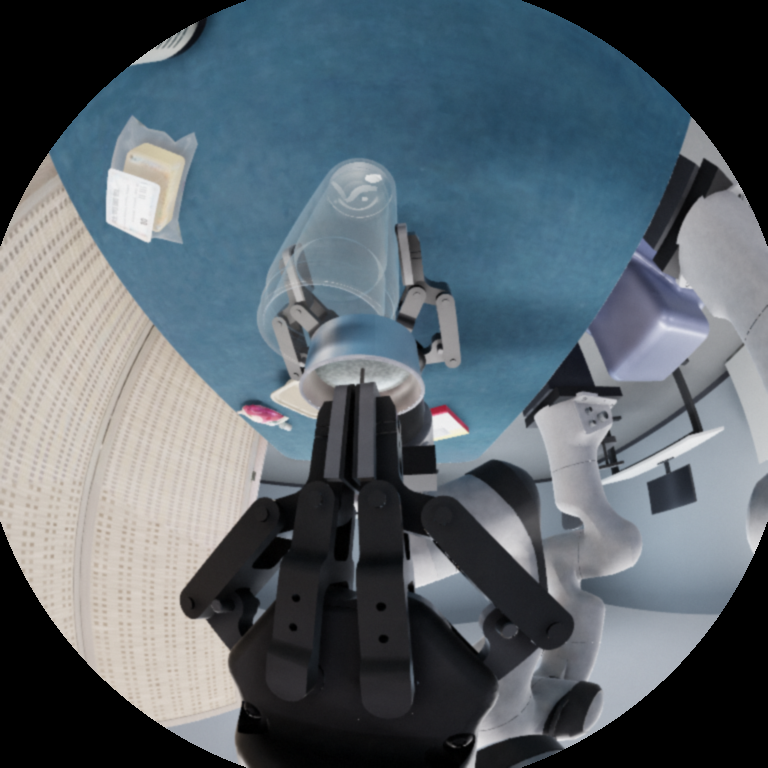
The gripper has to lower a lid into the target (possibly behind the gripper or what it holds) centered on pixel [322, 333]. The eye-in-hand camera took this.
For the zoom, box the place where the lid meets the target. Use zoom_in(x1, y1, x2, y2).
zoom_in(150, 160, 530, 540)
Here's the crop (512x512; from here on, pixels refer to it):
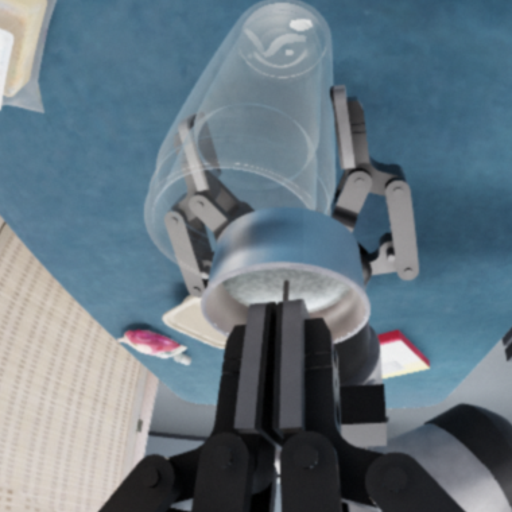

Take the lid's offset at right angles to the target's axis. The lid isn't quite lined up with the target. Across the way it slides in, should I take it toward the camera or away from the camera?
toward

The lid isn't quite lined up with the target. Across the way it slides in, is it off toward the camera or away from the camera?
away

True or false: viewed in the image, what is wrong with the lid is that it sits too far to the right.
True

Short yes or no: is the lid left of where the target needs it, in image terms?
No

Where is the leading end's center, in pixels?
(287, 258)

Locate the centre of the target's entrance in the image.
(233, 233)

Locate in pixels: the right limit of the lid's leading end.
(356, 266)

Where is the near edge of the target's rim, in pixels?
(236, 170)

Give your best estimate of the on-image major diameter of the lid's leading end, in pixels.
144 px

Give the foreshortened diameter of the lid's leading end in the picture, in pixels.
89 px

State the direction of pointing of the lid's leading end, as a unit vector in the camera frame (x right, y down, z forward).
[-0.01, -0.86, 0.52]

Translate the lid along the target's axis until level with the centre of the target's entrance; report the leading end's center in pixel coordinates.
(288, 246)

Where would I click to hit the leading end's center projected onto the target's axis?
(230, 244)

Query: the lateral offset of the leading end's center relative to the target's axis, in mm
19.2 mm
